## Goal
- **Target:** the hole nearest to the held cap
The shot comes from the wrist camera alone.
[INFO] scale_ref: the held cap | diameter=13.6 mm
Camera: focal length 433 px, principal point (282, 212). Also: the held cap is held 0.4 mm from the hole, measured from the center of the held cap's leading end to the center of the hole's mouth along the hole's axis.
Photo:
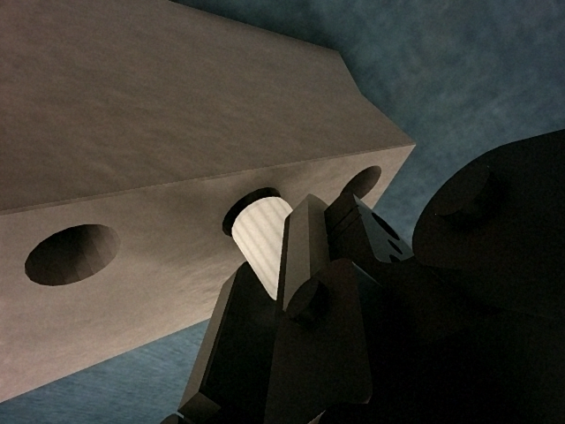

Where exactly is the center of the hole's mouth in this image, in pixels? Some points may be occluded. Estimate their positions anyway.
(252, 212)

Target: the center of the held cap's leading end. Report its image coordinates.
(257, 216)

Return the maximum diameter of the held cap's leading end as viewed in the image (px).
63 px

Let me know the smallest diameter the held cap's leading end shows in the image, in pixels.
31 px

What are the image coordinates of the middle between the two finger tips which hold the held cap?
(304, 283)

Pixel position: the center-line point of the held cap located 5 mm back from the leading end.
(269, 233)

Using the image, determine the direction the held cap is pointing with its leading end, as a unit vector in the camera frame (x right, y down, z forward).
[-0.52, -0.71, 0.47]

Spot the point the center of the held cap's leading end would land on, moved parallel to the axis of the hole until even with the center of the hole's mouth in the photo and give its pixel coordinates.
(256, 214)

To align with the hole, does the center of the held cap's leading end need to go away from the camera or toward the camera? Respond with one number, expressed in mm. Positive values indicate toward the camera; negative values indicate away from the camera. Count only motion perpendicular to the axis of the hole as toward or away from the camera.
1.6

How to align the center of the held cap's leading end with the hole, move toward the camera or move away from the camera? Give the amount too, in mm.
Toward, 1.6 mm

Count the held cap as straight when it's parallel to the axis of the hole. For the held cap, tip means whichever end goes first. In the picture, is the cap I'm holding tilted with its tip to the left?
No

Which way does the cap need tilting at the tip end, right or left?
Left

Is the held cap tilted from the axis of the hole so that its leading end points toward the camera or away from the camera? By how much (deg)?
Away, 1°
